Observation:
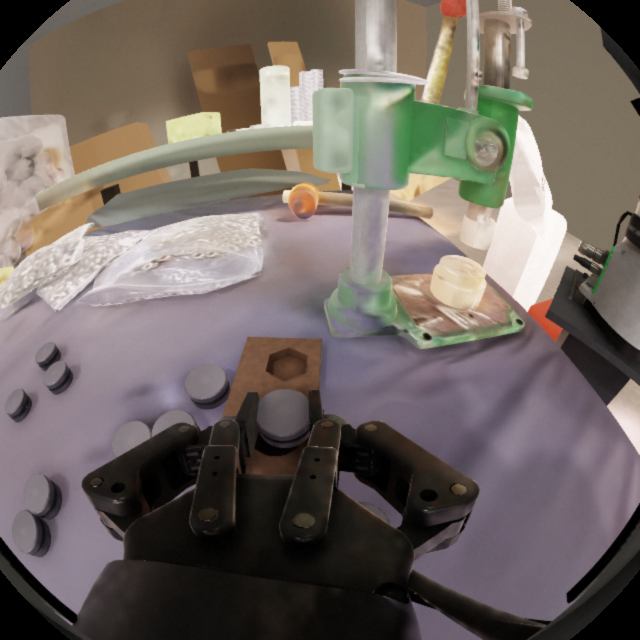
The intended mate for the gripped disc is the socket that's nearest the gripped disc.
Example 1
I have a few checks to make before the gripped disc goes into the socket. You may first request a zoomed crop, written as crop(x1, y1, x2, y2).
crop(220, 360, 340, 480)
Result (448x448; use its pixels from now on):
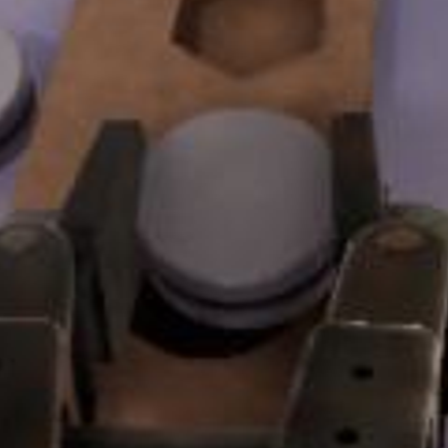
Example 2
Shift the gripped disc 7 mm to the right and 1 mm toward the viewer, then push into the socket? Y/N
No. That move goes the wrong way. Swing the gripped disc's rear end 3° toward the viewer, pivoting on its lower end. Shift the gripped disc 7 mm to the left and 1 mm toward the viewer. Then guide it straight in.
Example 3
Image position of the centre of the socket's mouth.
(210, 266)
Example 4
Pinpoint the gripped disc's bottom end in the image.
(245, 243)
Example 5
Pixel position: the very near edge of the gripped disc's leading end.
(268, 328)
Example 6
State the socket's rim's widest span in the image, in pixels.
206 px
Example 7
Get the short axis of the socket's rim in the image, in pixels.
177 px
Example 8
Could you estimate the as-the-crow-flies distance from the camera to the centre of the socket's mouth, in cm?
18.0 cm
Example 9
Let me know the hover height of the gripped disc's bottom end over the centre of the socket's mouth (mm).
4 mm
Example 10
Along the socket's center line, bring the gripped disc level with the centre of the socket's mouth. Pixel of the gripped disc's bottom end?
(247, 254)
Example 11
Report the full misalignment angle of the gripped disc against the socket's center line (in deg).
3°
